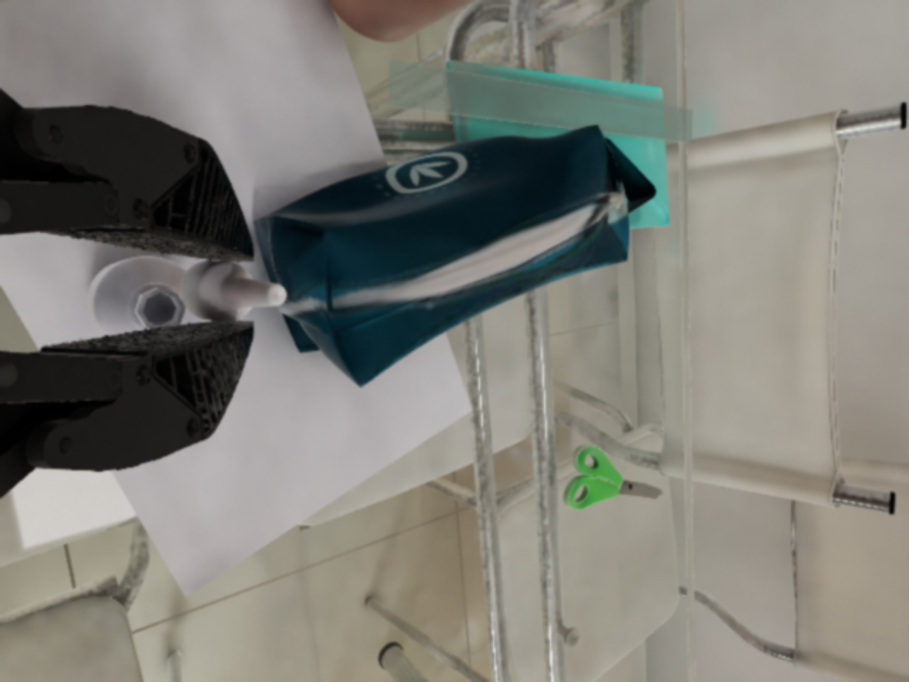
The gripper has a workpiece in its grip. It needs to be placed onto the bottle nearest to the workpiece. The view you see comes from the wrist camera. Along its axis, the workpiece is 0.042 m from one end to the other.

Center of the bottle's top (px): [161, 310]
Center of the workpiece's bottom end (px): [208, 290]
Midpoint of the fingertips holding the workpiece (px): [240, 291]
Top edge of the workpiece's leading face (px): [207, 260]
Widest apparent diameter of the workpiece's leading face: 60 px
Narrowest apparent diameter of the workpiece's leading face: 57 px
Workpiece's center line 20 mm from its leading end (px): [239, 292]
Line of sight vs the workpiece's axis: 25°
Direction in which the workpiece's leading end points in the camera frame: [-0.74, -0.09, 0.66]
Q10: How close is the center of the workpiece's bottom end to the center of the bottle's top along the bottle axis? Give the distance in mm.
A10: Can't tell exactly when looking along the axis: roughly 3 to 26 mm. A look from the side would settle it.
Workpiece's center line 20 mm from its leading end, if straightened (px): [221, 292]
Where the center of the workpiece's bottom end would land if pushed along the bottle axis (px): [200, 289]
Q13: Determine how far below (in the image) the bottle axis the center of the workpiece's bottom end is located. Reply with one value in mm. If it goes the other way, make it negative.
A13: -6.9
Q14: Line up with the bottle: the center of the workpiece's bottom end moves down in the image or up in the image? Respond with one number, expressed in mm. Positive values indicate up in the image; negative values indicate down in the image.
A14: -6.9
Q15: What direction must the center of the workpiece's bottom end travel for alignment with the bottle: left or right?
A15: Left
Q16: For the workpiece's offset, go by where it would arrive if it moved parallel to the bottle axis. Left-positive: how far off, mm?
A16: -12.5 mm
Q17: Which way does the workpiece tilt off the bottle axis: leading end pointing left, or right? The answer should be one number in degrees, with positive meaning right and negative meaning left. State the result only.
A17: -15
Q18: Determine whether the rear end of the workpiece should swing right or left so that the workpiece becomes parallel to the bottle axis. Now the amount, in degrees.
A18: 15° left
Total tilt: 15°
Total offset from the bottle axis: 14.3 mm
